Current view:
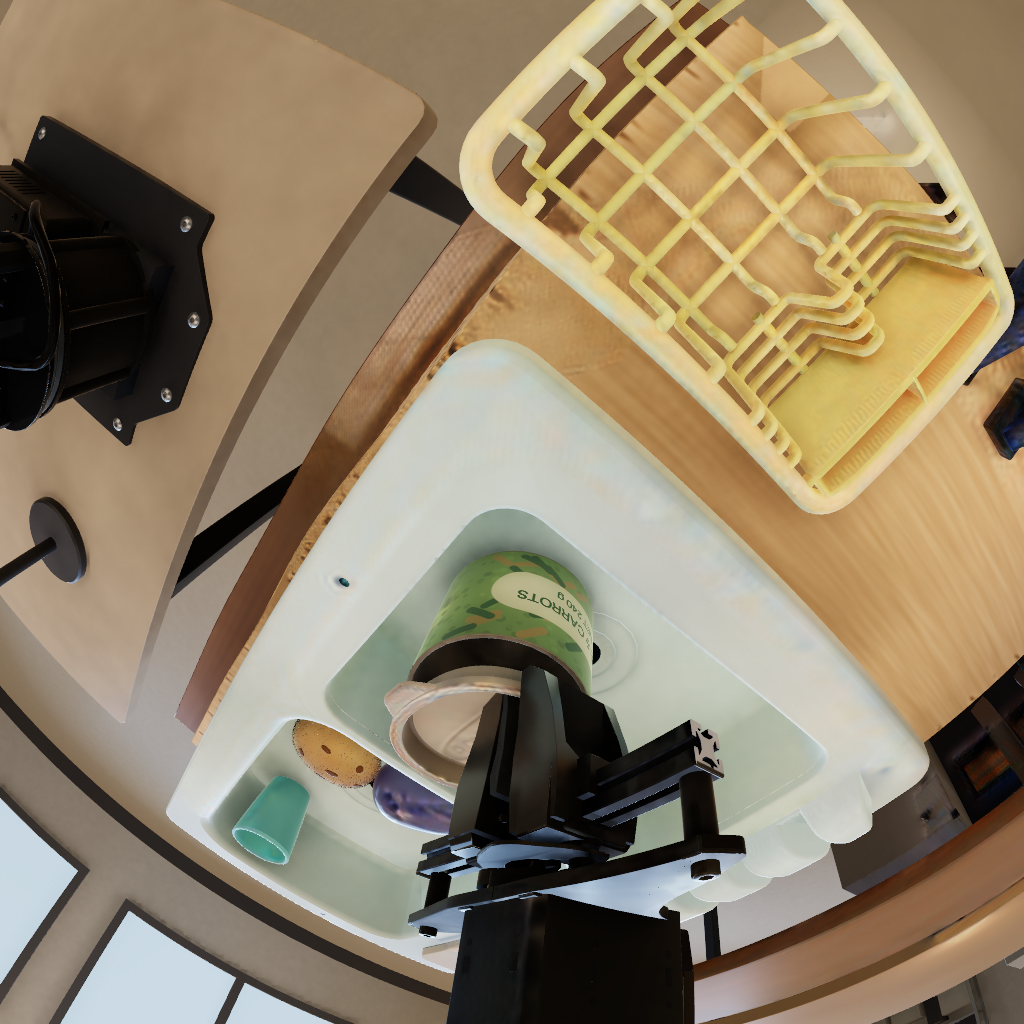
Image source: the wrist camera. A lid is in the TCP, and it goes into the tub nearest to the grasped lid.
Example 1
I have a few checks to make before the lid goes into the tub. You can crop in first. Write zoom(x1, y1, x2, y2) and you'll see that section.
zoom(340, 570, 670, 900)
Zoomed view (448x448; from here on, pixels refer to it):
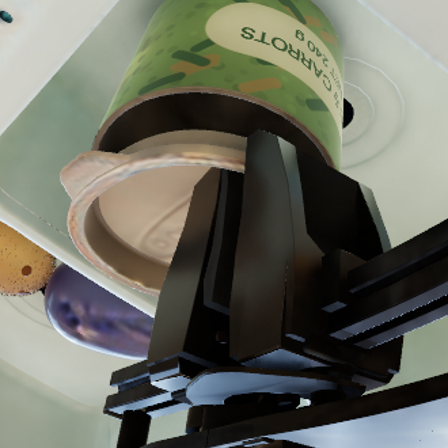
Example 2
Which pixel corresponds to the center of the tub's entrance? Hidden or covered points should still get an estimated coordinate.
[212, 187]
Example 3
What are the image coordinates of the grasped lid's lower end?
[205, 207]
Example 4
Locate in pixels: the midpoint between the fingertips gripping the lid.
[284, 164]
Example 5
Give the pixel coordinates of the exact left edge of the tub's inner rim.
[96, 156]
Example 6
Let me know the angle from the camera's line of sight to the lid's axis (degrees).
55
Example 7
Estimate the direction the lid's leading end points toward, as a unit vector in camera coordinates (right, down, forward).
[0.07, -0.52, 0.85]
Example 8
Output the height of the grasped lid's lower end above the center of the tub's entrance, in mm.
7
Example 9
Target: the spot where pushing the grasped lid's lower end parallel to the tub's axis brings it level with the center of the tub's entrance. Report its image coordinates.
[210, 187]
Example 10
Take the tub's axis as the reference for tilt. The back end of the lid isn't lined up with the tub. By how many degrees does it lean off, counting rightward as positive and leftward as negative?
+6°
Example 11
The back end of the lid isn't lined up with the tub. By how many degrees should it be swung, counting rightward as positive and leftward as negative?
-6°
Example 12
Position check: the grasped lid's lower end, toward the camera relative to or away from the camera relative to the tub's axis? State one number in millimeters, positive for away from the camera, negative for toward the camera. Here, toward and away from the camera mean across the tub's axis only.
0
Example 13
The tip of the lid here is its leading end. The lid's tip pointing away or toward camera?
toward
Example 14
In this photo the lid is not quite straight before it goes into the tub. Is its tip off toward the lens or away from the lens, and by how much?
Toward the lens, 7°
